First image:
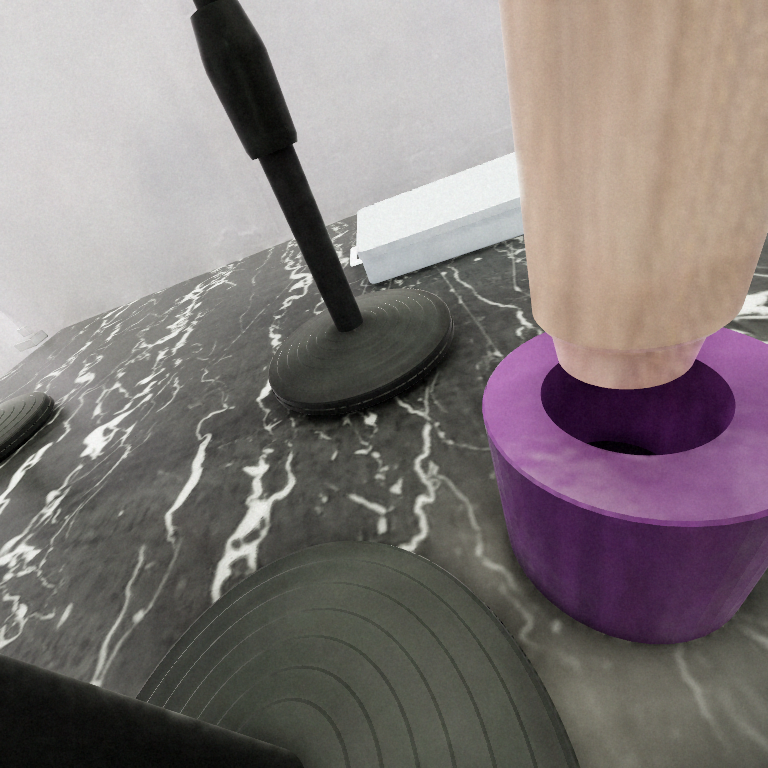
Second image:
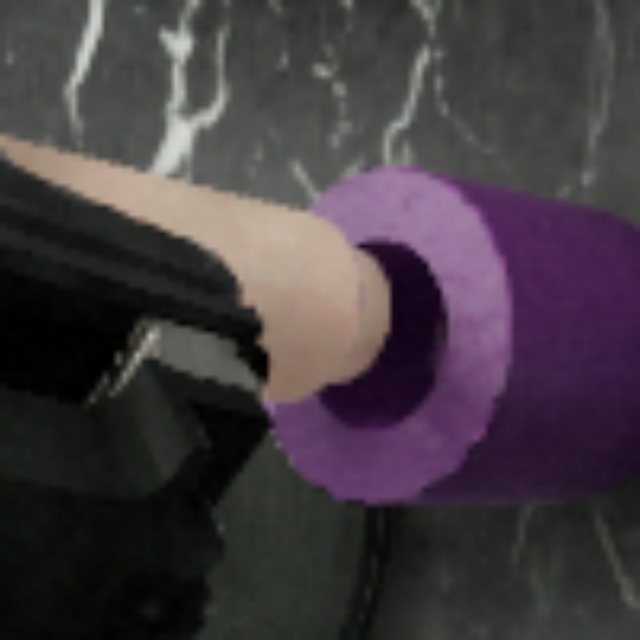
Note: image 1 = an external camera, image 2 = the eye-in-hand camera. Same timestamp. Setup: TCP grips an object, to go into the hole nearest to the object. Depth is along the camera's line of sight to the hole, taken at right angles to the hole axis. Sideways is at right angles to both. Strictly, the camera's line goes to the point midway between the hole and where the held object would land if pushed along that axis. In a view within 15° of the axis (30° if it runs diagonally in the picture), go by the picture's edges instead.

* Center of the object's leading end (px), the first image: [620, 355]
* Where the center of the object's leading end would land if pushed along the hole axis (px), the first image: [617, 384]
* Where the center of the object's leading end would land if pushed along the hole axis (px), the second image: [374, 318]
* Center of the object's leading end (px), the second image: [343, 314]
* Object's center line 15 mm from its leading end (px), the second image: [277, 304]
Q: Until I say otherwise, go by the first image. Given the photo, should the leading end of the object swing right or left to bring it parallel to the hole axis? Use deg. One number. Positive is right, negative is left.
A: -0.5
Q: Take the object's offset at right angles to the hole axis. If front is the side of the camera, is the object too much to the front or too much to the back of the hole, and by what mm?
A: Too much to the back, 2 mm.
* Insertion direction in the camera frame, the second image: [0.75, 0.24, 0.62]
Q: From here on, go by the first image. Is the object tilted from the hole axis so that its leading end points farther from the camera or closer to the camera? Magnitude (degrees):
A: Closer, 1.0 deg
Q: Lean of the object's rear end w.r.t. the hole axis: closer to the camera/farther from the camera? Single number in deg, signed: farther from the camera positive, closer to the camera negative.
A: 1.0
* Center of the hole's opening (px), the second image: [373, 334]
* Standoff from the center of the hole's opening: 7 mm
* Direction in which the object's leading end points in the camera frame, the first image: [0.31, 0.76, 0.58]
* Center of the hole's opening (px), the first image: [627, 391]
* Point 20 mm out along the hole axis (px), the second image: [286, 324]
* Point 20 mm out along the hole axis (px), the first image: [637, 304]
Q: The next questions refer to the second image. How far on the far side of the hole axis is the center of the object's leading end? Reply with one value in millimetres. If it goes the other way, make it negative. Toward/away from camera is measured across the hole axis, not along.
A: 0
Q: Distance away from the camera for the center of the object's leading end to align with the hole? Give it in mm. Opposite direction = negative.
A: 0
